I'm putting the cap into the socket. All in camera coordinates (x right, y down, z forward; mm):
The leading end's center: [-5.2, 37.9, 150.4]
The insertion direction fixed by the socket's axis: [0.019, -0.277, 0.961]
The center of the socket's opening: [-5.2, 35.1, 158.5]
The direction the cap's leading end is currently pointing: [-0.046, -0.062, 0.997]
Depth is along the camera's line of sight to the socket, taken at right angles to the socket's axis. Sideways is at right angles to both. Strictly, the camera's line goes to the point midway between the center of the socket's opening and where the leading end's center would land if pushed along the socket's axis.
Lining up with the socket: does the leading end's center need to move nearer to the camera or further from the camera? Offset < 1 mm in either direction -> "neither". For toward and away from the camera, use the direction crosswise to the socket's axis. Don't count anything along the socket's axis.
neither
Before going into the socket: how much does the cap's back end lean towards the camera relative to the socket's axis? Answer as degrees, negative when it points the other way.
13
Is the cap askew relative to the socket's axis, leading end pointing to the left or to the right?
Left
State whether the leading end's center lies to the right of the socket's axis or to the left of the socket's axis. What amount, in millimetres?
Right, 0.2 mm
